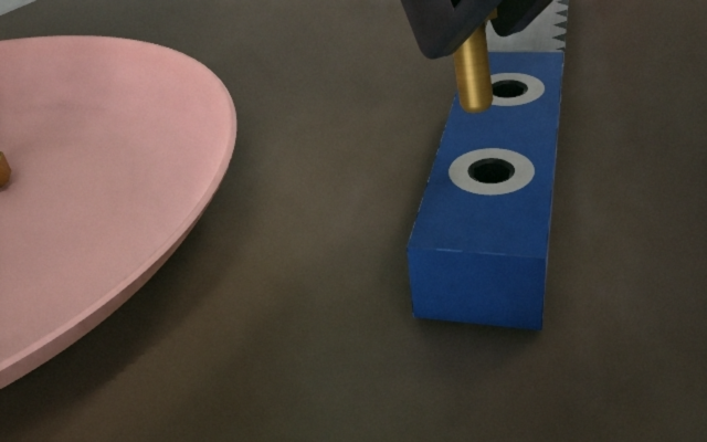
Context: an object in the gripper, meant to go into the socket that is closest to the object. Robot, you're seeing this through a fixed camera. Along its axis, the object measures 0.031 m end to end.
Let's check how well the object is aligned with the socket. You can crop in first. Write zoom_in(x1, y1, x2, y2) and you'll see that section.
zoom_in(330, 0, 580, 250)
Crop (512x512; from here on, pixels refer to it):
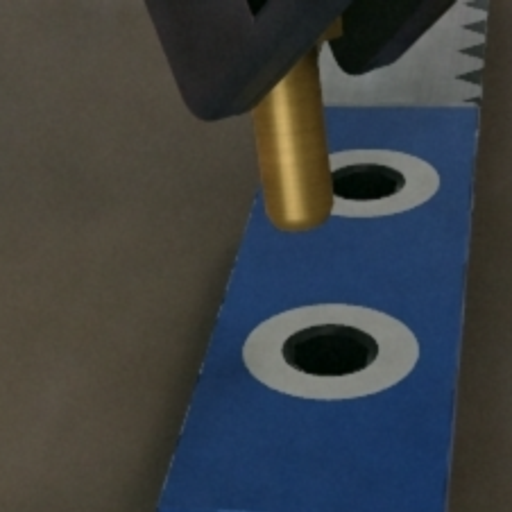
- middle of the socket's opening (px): x=329, y=349
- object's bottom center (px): x=301, y=223
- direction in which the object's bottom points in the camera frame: [0.19, 0.89, 0.42]
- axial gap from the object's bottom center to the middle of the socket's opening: 15 mm
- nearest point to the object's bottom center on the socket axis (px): x=329, y=239
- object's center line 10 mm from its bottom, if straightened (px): x=301, y=145
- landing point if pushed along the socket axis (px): x=303, y=332
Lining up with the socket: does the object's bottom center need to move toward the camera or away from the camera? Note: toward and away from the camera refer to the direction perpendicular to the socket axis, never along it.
toward
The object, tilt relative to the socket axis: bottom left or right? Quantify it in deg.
6° right
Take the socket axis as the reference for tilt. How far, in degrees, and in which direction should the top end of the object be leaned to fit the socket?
6° to the right
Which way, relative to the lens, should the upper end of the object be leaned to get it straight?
Toward the lens
